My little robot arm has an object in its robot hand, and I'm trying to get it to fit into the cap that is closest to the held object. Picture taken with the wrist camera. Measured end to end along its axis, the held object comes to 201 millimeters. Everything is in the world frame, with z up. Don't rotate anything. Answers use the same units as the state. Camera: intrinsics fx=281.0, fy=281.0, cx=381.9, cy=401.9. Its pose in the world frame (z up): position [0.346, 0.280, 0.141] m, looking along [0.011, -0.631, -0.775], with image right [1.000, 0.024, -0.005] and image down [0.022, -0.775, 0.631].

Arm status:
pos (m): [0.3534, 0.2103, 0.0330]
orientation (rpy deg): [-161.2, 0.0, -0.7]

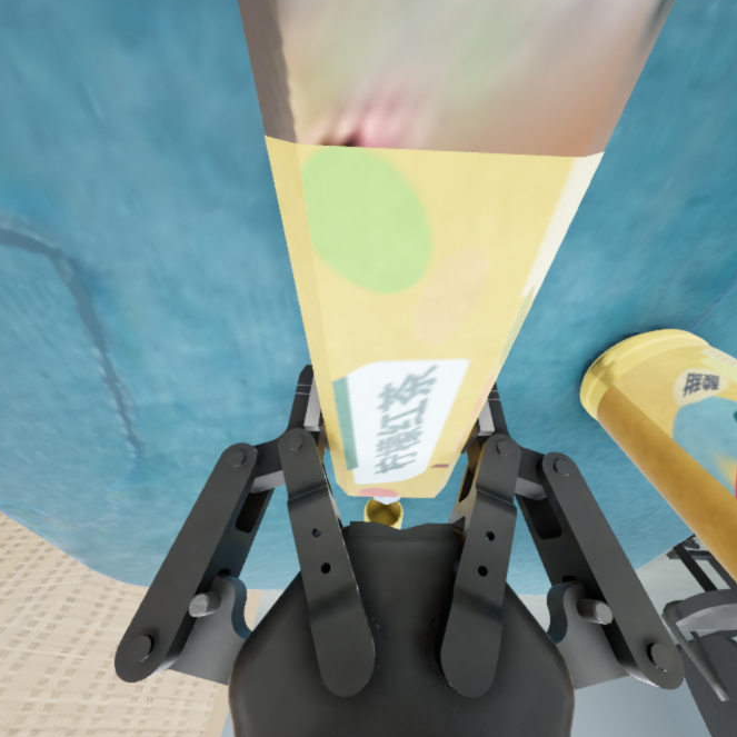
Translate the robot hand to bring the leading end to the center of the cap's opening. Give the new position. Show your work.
Now at [0.3534, 0.2103, 0.0330]
Move by [-0.0015, -0.0241, 0.0034]
x: 0.3534 - 0.0015 = 0.3519
y: 0.2103 - 0.0241 = 0.1862
z: 0.0330 + 0.0034 = 0.0364
Final answer: [0.3519, 0.1862, 0.0364]
